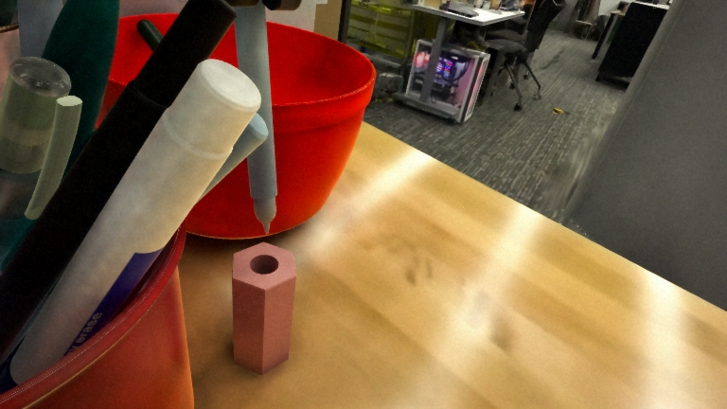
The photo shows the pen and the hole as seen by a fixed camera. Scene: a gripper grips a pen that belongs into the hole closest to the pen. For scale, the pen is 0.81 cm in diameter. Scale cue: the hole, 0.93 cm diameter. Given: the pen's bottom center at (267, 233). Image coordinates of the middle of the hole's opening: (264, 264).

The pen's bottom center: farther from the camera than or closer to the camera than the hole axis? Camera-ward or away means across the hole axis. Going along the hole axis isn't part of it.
farther
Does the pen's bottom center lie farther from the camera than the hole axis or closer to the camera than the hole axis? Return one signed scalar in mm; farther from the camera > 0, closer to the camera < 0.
5
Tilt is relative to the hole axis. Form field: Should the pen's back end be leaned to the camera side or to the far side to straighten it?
The back end should be leaned 10° to the camera side.
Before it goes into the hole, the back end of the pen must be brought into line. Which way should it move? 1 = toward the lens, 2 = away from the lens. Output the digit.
1
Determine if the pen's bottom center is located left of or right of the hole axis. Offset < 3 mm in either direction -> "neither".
neither
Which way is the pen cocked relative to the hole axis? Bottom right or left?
right
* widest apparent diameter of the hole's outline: 29 px
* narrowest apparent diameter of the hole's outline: 19 px
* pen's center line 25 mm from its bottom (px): (261, 160)
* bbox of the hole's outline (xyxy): [249, 254, 278, 274]
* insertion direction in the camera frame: [-0.16, 0.82, 0.56]
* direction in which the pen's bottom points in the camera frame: [-0.03, 0.90, 0.43]
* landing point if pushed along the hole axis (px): (266, 254)
